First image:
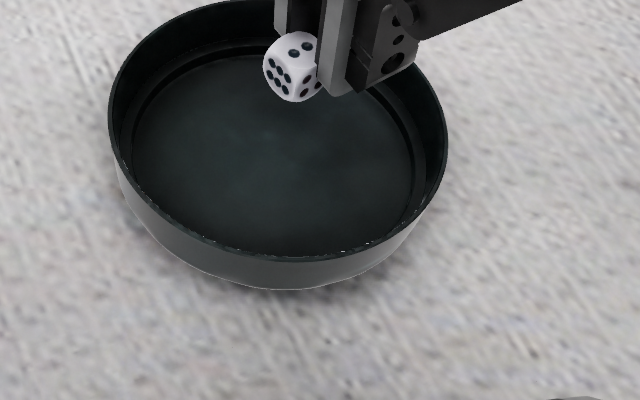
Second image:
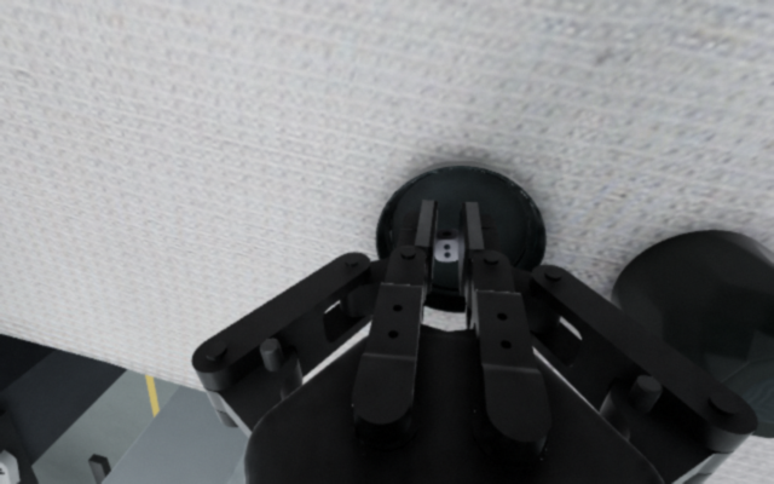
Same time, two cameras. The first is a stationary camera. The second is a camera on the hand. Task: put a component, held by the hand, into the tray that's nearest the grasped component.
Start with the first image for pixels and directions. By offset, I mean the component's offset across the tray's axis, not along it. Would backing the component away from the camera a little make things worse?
Yes
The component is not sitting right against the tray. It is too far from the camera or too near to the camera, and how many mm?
Too far from the camera, by 8 mm.
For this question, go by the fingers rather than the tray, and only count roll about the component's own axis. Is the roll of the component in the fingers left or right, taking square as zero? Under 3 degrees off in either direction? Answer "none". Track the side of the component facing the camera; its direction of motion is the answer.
right
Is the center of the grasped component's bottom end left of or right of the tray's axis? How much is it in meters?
right, 0.001 m
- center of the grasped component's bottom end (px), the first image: (293, 82)
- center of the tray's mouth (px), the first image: (282, 116)
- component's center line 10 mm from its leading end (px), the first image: (299, 54)
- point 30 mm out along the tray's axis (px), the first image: (299, 24)
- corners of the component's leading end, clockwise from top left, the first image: (260, 77), (296, 58), (327, 88), (291, 108)
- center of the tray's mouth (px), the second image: (457, 247)
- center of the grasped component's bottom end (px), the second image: (447, 238)
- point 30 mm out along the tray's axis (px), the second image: (456, 282)
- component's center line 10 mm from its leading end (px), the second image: (447, 249)
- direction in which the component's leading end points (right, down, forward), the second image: [0.15, -0.48, 0.86]
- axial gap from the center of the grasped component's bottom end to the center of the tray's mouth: 0.004 m
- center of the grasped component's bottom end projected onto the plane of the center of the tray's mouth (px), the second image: (447, 235)
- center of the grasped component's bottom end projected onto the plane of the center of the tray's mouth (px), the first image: (291, 93)
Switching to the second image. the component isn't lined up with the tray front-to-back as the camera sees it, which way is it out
forward, toward the camera
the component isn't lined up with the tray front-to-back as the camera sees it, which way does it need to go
back, away from the camera
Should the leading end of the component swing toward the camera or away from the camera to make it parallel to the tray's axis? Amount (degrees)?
0 degrees
